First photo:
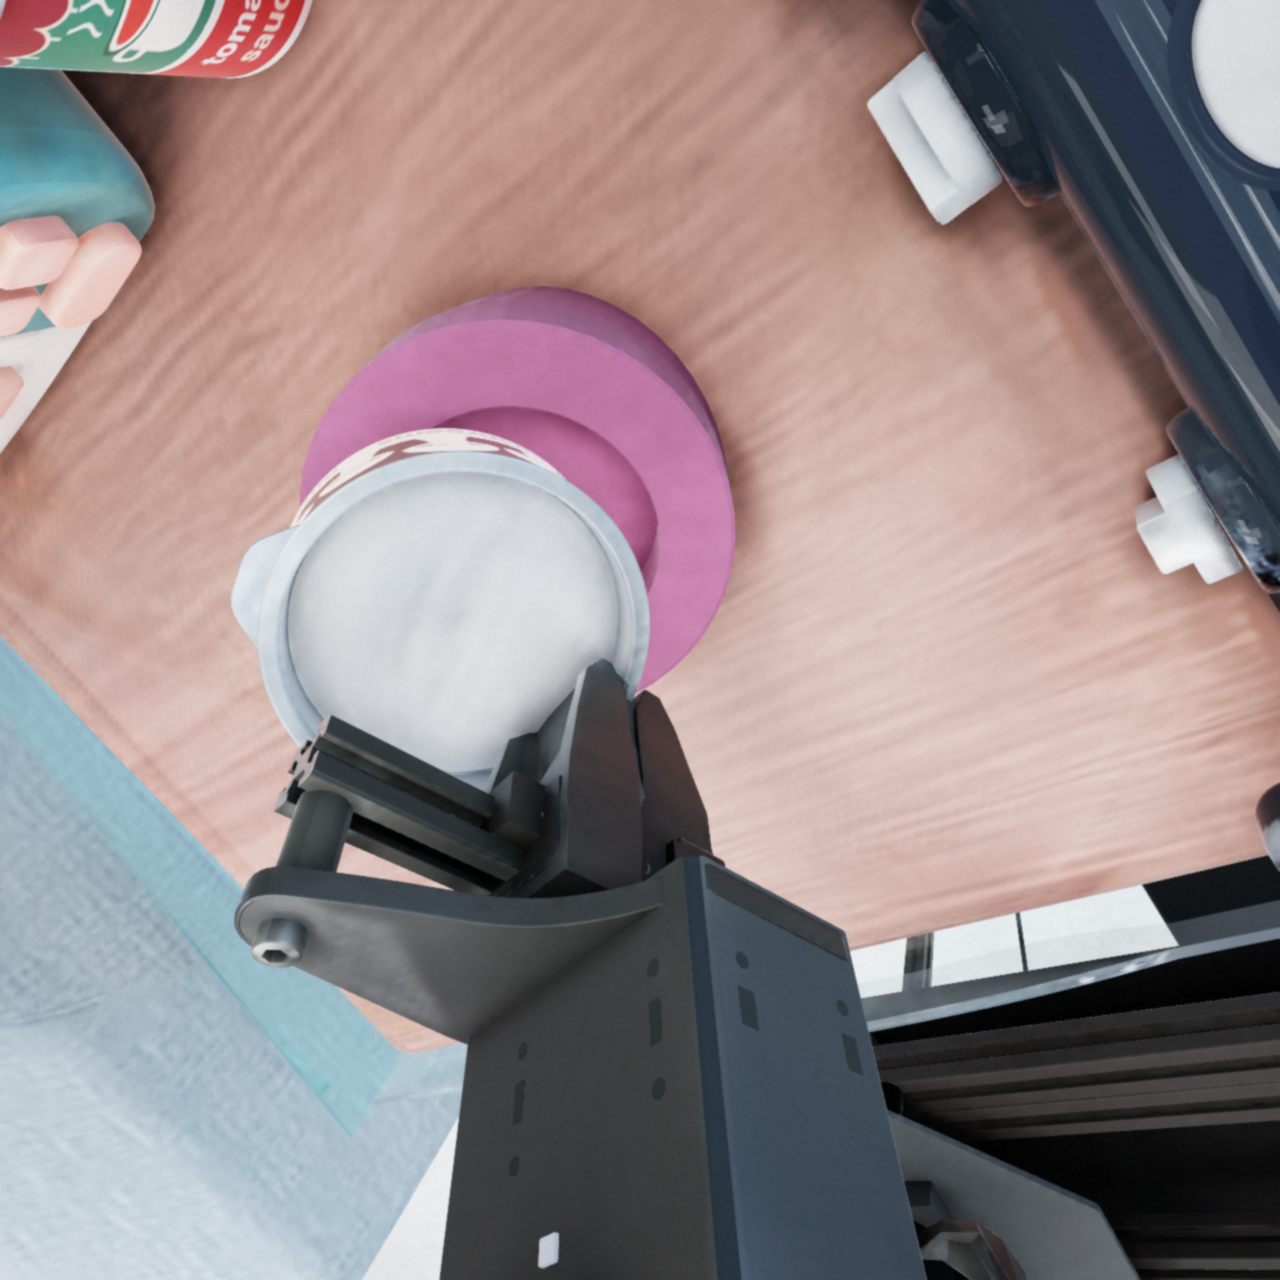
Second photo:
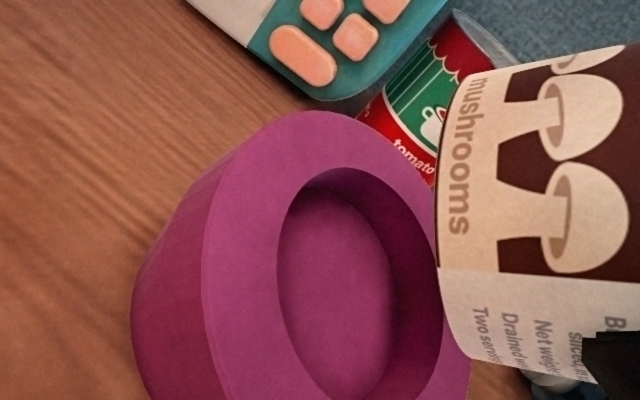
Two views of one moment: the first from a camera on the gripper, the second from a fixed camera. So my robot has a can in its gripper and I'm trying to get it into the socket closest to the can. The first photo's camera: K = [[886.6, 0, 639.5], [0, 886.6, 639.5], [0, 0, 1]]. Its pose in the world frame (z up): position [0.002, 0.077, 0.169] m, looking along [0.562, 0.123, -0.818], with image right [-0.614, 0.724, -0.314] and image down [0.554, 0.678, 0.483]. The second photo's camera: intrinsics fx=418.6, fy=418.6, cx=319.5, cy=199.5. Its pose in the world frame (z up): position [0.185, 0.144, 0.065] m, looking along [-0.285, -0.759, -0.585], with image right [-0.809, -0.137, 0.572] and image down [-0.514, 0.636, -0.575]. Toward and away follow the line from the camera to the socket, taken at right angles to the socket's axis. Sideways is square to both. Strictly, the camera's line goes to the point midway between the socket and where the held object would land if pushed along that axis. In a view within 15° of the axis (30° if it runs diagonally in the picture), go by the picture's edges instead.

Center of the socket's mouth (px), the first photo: (519, 545)
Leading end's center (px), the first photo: (450, 589)
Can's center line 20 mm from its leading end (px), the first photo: (458, 621)
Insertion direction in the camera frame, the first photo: [0.00, -0.52, 0.85]
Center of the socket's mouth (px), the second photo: (374, 281)
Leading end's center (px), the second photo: (481, 215)
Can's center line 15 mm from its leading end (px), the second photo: (552, 214)
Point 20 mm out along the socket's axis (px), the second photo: (434, 268)
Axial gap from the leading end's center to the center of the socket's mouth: 33.0 mm
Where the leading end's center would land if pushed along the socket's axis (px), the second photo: (377, 244)
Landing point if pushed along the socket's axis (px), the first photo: (475, 524)
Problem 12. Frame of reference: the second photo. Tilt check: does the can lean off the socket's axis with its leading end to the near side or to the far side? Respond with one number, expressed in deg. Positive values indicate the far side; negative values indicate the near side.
-10
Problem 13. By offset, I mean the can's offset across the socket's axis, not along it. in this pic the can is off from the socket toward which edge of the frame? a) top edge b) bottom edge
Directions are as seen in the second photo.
a
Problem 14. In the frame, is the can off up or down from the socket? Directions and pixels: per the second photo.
up
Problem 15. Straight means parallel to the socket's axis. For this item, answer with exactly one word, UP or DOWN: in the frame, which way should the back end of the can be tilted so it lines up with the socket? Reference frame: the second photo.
UP
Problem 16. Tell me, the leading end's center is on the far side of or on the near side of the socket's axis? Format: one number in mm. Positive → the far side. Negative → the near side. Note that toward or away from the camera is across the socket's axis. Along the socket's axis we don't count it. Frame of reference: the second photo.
5.7
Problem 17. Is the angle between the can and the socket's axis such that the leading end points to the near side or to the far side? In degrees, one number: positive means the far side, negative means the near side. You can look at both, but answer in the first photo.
15
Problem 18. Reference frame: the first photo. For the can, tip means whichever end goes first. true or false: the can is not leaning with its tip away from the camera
false
